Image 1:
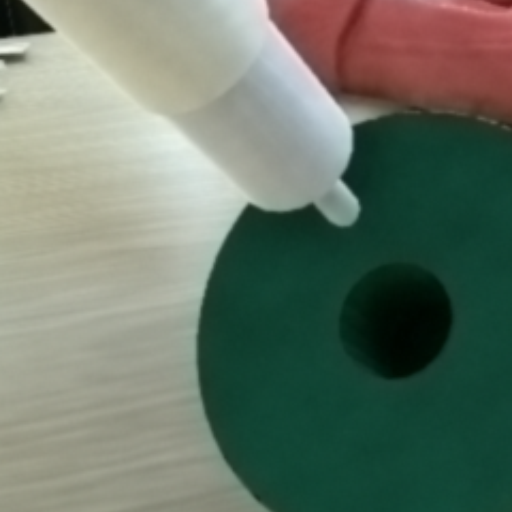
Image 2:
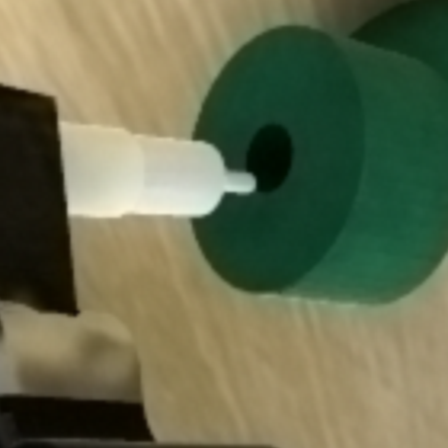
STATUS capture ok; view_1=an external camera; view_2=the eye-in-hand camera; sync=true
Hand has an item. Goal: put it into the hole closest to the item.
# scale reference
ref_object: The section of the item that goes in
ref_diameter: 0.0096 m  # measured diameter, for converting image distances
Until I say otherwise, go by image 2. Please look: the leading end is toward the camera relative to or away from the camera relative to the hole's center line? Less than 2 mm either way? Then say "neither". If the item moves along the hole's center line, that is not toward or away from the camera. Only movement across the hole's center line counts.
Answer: toward
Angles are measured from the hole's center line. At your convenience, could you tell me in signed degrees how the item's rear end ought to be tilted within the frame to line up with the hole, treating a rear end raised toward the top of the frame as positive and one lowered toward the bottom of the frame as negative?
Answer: +4°
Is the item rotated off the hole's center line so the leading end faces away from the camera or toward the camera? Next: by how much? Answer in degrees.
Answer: away, 7°
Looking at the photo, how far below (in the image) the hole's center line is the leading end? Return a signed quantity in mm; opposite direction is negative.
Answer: 4
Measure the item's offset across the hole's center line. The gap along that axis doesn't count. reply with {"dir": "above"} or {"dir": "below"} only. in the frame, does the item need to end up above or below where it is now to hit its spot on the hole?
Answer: {"dir": "above"}
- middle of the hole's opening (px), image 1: [394, 320]
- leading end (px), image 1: [349, 217]
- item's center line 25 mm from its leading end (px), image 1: [193, 42]
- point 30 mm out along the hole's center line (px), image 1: [227, 196]
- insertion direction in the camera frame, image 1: [0.51, 0.25, 0.82]
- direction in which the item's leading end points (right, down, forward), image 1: [0.52, 0.37, 0.77]
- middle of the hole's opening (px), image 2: [268, 158]
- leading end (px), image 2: [253, 183]
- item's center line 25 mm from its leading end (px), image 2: [116, 173]
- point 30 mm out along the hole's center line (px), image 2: [100, 123]
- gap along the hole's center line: 7 mm
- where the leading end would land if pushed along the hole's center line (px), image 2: [290, 190]
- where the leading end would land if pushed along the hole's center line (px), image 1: [380, 244]
